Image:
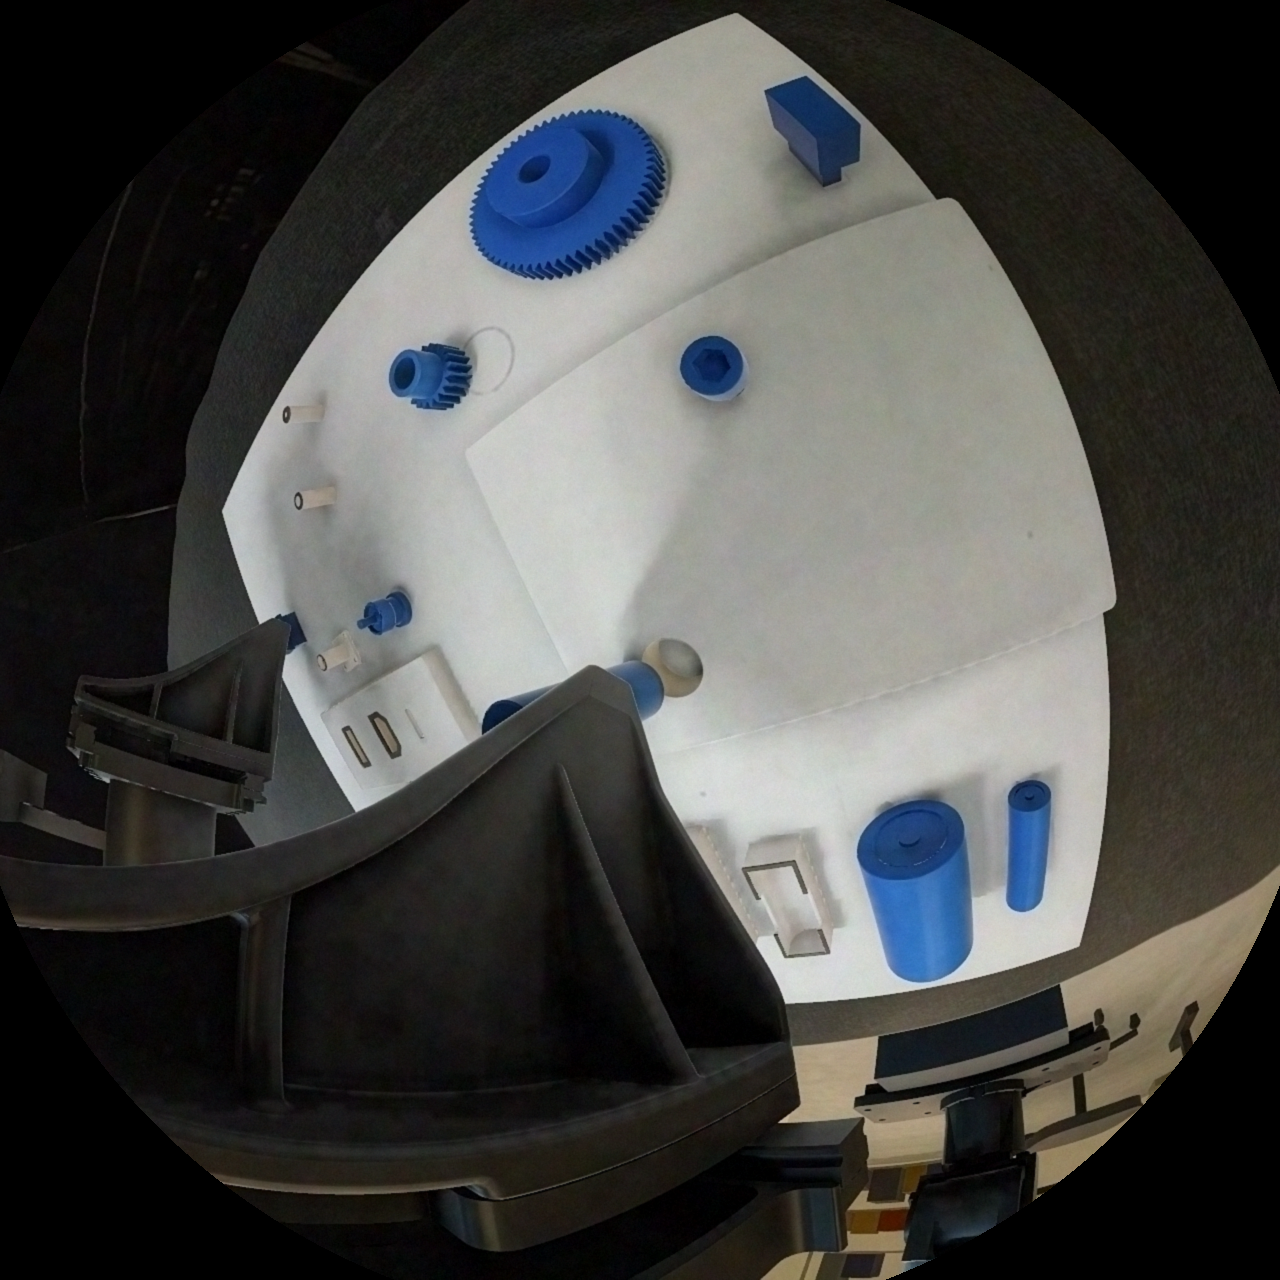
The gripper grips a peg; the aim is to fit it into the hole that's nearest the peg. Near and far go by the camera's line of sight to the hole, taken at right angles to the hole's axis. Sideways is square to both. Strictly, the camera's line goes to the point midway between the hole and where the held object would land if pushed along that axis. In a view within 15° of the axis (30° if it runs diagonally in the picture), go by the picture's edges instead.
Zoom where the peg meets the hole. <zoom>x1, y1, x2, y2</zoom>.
<zoom>540, 580, 730, 770</zoom>
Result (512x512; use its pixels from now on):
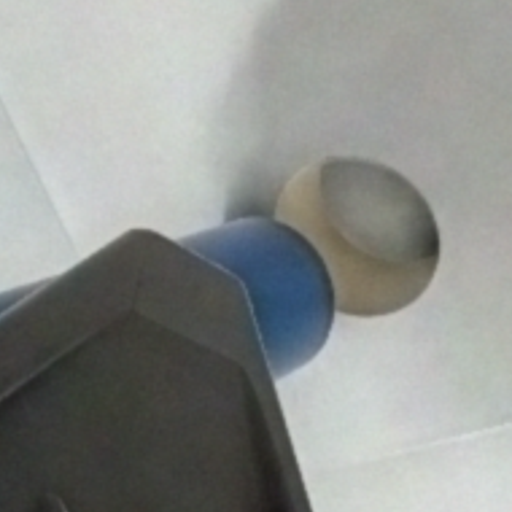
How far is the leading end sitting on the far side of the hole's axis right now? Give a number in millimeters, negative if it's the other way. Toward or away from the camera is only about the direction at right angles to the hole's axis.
9.5
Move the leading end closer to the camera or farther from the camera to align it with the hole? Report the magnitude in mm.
closer, 9.5 mm
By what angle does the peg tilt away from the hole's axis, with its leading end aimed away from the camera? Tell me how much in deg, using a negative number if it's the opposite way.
6
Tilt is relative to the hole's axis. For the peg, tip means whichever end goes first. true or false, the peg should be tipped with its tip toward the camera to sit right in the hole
true
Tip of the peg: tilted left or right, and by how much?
Right by 13°
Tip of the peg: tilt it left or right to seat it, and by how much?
Left by 13°
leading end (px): [263, 296]
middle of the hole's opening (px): [355, 238]
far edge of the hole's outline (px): [307, 294]
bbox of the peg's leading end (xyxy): [194, 216, 336, 373]
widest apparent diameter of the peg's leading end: 161 px
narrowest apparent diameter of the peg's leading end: 138 px
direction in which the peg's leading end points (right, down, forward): [0.47, -0.11, 0.88]
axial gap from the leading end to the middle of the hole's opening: 3.6 mm
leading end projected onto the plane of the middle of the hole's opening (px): [277, 280]
